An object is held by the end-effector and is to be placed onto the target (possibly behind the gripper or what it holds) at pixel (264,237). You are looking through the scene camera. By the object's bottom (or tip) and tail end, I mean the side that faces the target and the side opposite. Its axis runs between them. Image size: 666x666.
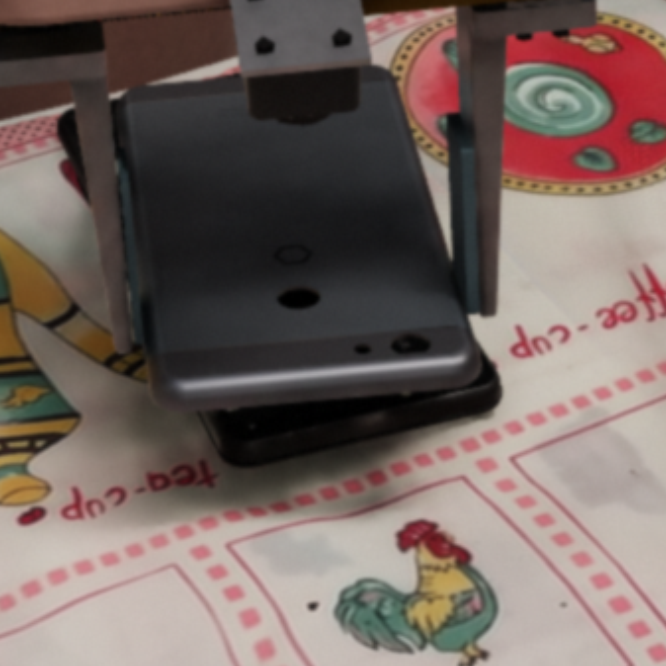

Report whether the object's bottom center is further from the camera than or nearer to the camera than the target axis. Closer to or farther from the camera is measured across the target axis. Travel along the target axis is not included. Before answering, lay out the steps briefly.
Bottom at (283, 232), target at (264, 237)
Gap along the axis ≈ 22.6 mm
Pushed straight on, it lands at (282, 301)
Its miss has a component of 63.3 px nearer to the camera
Scale that way ≈ 2.46 px/mm
Offset = 63.3 / 2.46 = 25.7 mm
So: Nearer
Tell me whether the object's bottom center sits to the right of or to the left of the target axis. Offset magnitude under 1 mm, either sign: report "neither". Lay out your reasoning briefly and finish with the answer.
Bottom at (283, 232), target at (264, 237)
Gap along the axis ≈ 22.6 mm
Pushed straight on, it lands at (282, 301)
Its miss has a component of 17.9 px to the right
Scale that way ≈ 3.89 px/mm
Offset = 17.9 / 3.89 = 4.6 mm
So: Right
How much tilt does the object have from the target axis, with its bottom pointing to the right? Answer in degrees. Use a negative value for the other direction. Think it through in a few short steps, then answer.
Bottom at (283, 232)
10 mm back along its center line: (281, 197)
If it were straight, that would be at (283, 200)
The difference has a component of 2.2 px to the left
At about 4.06 px/mm, that's 2.2 / 4.06 = 0.5 mm
Its tail end leans asin(0.5 / 10) = 3° that way, so its bottom points to the right
So: 3
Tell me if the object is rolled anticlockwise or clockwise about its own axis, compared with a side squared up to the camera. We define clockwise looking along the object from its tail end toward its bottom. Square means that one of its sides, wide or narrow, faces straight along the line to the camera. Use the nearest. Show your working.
Across its bottom, its midline runs from (130, 245) to (436, 218)
Square to the camera, that would run from (130, 239) to (437, 224)
So it's rolled about 5° anticlockwise
So: Anticlockwise
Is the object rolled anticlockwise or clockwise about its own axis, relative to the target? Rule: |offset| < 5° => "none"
Clockwise
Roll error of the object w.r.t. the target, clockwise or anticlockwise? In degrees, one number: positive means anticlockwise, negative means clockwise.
-14
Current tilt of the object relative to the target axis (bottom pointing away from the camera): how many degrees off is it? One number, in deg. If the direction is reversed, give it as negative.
-8
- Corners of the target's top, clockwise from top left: (50, 109), (295, 57), (510, 384), (228, 451)
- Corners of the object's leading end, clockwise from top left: (113, 104), (393, 77), (487, 386), (150, 416)
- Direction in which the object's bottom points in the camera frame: [0.10, 0.86, 0.50]
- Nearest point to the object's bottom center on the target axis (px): (265, 169)
